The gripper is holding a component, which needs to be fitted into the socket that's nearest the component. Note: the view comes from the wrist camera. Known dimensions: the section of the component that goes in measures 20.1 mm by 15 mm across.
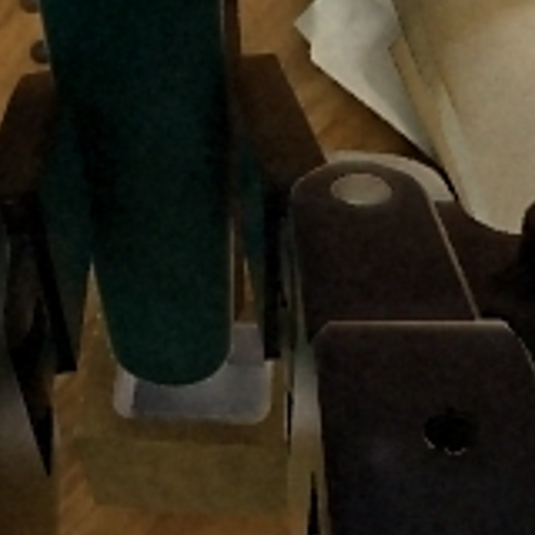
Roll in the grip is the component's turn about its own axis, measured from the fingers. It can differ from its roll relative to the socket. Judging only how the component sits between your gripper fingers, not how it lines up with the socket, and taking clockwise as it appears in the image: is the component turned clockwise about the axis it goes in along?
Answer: Yes
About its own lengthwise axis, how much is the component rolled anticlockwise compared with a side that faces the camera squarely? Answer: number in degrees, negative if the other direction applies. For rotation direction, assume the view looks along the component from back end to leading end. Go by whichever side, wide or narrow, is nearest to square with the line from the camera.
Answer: -9
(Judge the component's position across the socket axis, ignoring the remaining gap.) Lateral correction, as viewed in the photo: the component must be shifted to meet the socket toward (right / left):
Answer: Right
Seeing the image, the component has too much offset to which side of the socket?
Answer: The left
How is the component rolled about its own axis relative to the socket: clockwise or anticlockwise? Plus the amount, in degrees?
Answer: Anticlockwise, 2°
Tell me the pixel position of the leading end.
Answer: [176, 358]
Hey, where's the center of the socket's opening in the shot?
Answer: [194, 368]
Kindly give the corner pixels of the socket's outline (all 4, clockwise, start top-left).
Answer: [131, 323], [266, 327], [263, 419], [116, 412]
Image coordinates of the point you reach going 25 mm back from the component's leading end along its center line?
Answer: [163, 252]
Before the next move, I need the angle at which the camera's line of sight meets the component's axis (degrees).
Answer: 39°
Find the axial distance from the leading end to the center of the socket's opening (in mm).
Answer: 4 mm
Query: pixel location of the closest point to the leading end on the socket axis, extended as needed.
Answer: [193, 354]
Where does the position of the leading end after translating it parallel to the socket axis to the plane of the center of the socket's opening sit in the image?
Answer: [178, 372]
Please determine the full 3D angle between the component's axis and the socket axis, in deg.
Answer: 2°
